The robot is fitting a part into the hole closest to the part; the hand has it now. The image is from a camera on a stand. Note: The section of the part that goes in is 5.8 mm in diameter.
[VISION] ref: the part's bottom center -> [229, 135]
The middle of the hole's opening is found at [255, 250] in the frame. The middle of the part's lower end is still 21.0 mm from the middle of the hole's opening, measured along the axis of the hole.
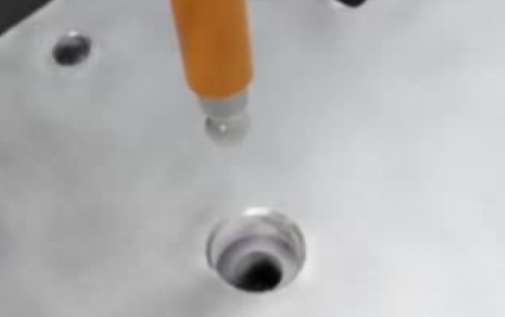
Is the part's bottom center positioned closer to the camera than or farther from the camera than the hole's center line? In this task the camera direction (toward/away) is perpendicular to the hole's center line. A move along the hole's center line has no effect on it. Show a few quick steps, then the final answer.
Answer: Bottom at [229, 135], hole at [255, 250]
Gap along the axis ≈ 21.0 mm
Pushed straight in, it lands at [242, 219]
Its miss has a component of 31.5 px farther from the camera
Scale that way ≈ 6.46 px/mm
Offset = 31.5 / 6.46 = 4.9 mm
Answer: farther
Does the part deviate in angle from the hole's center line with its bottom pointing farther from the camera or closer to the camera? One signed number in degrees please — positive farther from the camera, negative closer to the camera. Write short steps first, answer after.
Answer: If it were straight, the part would be seen about 34° from end-on
It's seen about 39° from end-on
Its tail end leans 39 - 34 = 5° farther from the camera, so its bottom points closer to the camera
Answer: -5
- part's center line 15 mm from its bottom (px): [215, 51]
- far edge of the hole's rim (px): [249, 211]
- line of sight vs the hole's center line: 28°
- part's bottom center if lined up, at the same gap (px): [244, 167]
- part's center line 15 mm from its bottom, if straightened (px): [218, 60]
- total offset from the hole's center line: 5.0 mm
